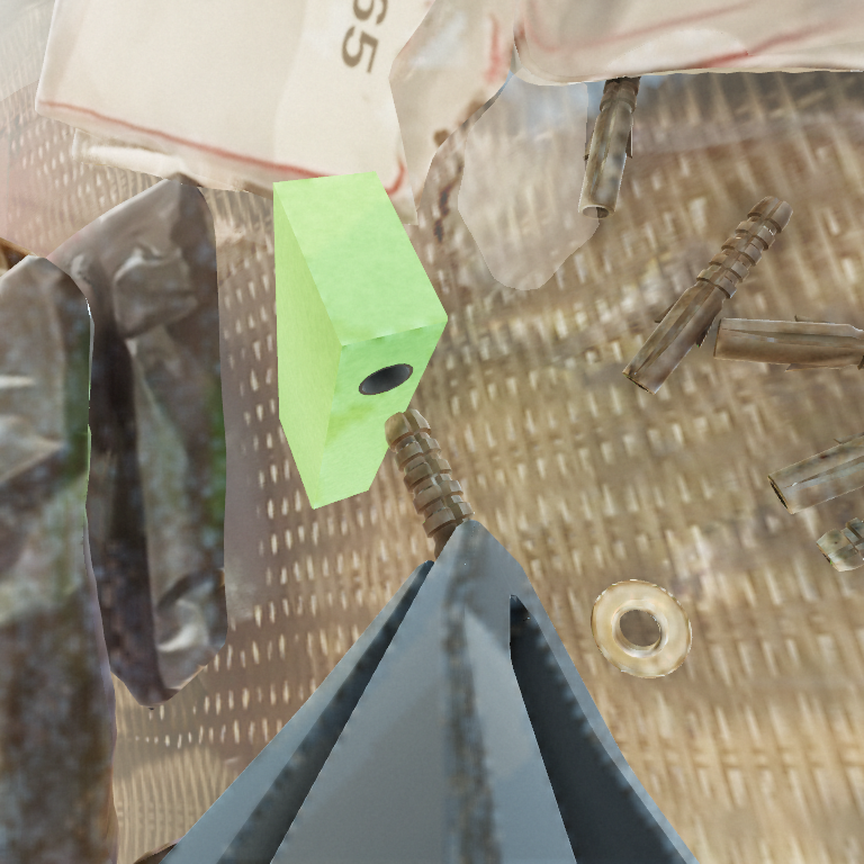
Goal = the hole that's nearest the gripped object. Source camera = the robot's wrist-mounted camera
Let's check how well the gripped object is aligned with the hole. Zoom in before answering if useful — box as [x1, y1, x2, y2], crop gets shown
[220, 330, 500, 610]
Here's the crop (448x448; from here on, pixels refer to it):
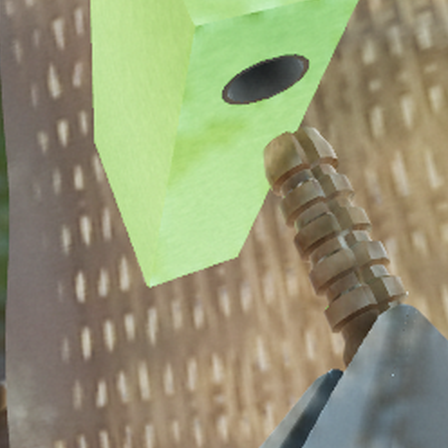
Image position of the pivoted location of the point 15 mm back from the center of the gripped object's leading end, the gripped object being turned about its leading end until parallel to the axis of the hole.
(337, 251)
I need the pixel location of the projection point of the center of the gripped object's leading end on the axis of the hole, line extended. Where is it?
(288, 132)
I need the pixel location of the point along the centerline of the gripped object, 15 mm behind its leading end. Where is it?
(339, 247)
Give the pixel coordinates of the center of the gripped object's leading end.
(288, 141)
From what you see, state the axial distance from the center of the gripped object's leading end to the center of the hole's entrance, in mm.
7.4
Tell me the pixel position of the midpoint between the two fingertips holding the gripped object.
(398, 375)
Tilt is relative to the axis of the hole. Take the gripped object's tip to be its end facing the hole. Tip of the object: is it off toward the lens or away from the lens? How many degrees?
Away from the lens, 5.6°
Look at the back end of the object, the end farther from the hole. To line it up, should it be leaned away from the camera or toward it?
Away
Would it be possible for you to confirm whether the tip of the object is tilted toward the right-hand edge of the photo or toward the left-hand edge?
It is tilted toward the left-hand edge.
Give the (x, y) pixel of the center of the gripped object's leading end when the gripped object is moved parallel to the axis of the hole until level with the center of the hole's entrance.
(266, 90)
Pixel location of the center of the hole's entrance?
(265, 80)
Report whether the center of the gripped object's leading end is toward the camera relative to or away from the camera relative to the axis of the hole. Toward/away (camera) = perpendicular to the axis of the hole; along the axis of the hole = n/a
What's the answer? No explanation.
Away
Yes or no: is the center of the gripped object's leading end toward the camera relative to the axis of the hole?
No
